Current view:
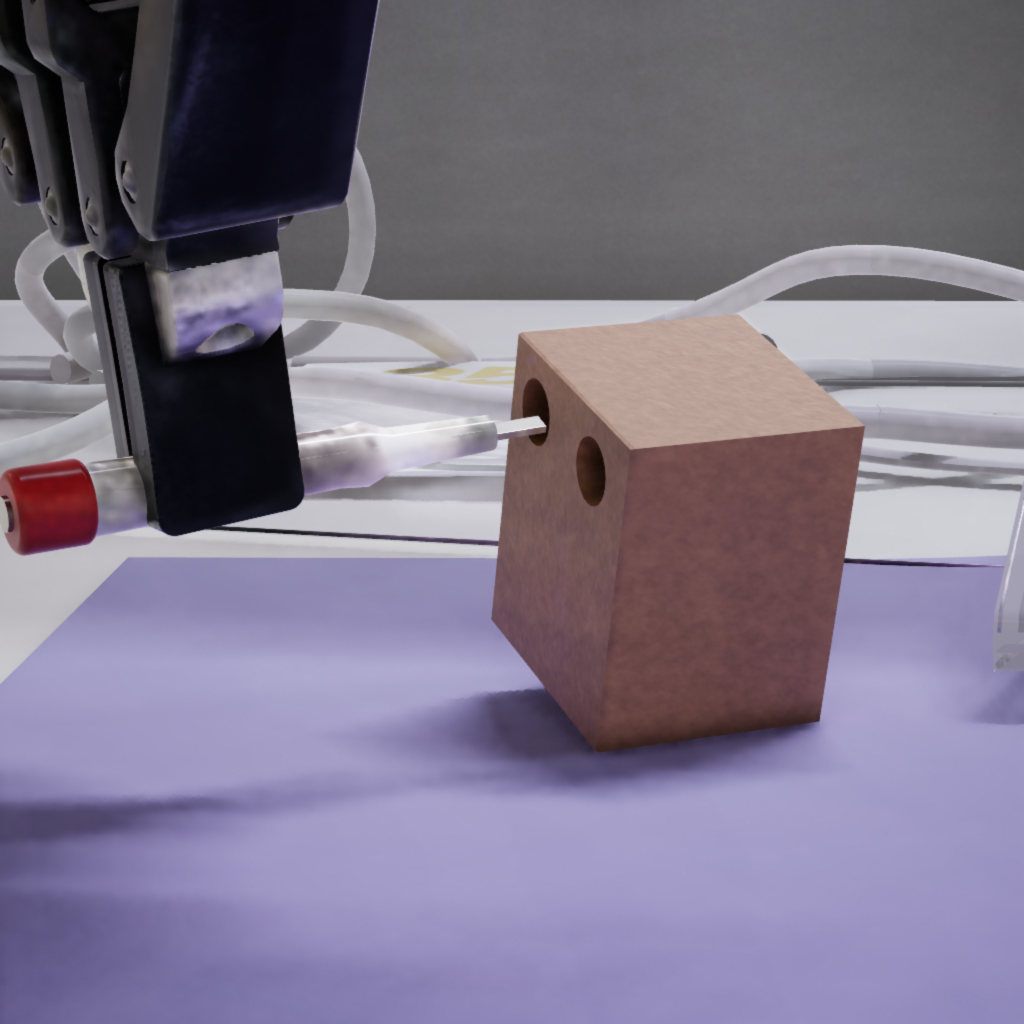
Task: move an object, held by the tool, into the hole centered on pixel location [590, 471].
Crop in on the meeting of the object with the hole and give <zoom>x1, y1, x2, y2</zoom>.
<zoom>290, 190, 660, 560</zoom>
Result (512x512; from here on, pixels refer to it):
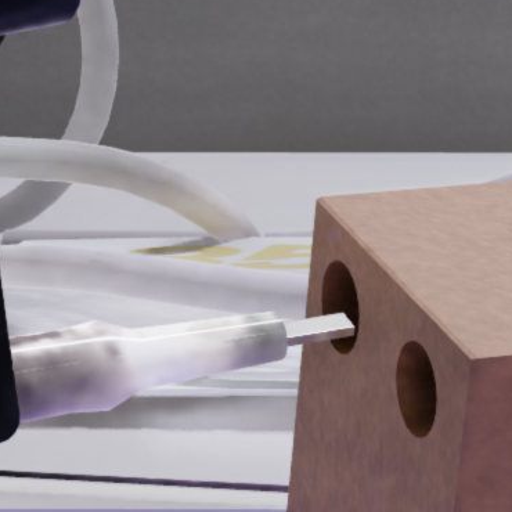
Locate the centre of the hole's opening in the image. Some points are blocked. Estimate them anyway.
(416, 389)
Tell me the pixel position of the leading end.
(348, 323)
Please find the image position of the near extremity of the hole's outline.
(436, 387)
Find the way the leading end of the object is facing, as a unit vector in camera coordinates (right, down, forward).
[0.90, -0.16, 0.41]
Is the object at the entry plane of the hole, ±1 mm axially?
No
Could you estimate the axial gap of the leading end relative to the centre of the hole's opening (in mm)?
4.8 mm
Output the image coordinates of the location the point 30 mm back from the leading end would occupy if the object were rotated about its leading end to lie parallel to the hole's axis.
(80, 349)
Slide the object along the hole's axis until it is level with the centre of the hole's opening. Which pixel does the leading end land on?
(390, 319)
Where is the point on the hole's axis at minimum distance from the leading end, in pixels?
(374, 393)
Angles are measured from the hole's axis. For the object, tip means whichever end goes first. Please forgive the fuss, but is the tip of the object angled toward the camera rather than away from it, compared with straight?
No
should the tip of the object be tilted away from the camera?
no
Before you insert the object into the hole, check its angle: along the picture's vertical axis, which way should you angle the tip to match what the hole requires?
Down
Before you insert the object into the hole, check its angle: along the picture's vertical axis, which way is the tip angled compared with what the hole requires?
Up
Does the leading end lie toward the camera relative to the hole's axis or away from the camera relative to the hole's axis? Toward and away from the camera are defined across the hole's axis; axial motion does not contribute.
Away
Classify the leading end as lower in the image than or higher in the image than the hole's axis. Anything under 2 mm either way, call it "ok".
Higher
